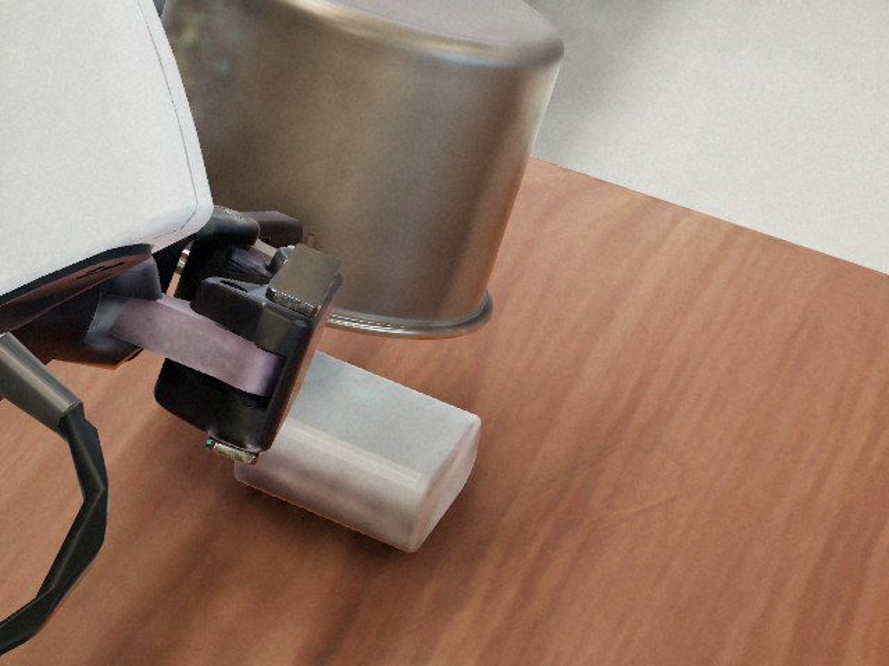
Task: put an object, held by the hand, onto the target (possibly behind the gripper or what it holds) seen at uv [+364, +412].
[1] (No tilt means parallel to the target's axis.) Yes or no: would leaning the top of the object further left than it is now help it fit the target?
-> yes
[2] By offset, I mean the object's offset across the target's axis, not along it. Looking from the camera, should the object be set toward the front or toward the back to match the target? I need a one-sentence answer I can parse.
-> It should be set toward the front.
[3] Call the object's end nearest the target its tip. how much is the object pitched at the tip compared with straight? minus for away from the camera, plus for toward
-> +22.1°
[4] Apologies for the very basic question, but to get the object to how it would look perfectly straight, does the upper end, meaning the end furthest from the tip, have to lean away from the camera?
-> No
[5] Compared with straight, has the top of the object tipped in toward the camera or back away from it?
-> It has tipped 22.1 degrees back away from the camera.
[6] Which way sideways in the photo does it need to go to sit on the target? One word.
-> right
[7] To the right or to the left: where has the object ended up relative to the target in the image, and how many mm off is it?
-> To the left, 21 mm
